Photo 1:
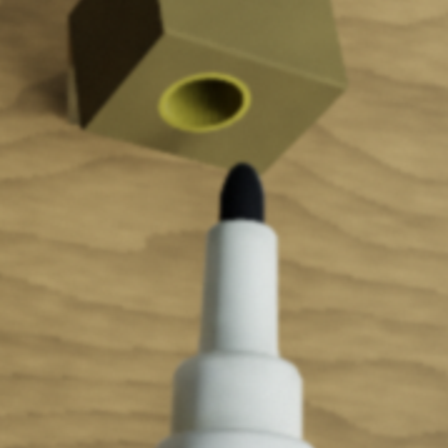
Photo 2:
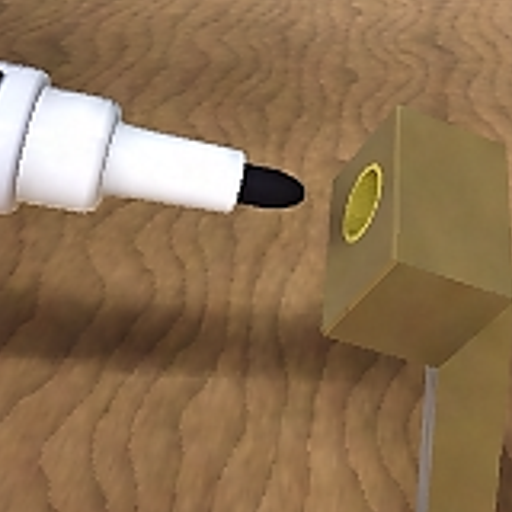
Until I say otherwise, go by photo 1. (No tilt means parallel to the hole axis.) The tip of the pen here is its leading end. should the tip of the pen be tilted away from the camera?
yes
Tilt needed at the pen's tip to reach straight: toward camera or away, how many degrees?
Away, 10.2°
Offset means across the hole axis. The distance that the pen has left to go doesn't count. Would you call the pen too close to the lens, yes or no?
No
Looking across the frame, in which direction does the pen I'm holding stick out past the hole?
To the right.
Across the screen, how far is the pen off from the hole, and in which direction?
2.7 mm to the right
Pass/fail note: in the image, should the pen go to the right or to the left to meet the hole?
To the left
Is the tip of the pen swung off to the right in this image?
Yes.
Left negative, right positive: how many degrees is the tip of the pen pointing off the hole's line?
10.0°
